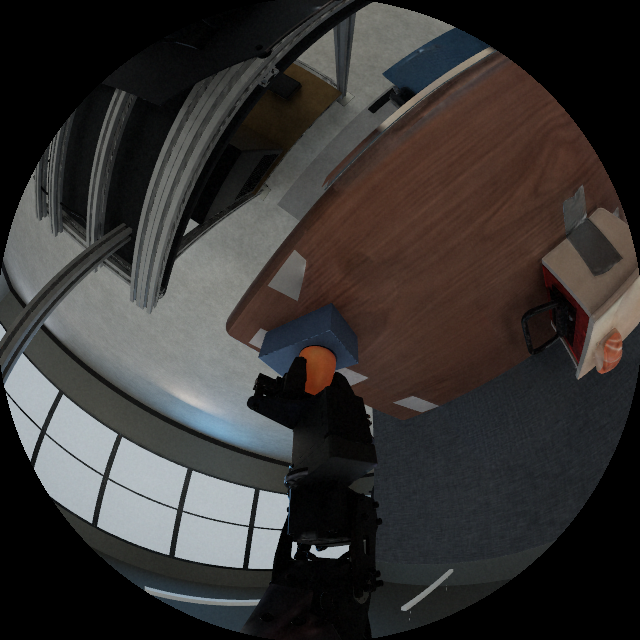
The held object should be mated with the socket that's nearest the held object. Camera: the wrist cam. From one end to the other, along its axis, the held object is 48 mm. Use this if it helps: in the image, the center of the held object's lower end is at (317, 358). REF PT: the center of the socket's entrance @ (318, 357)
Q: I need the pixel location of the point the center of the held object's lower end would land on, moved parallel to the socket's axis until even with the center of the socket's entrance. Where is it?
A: (317, 354)
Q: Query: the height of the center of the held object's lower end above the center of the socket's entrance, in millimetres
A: 5
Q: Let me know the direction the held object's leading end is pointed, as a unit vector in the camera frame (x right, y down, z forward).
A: [0.08, -0.62, 0.78]
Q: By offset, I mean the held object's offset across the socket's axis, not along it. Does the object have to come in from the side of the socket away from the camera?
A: No
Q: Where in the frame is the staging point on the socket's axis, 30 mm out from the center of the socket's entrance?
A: (315, 383)
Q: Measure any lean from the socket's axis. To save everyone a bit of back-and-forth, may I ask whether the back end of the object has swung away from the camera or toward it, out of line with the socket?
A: Toward
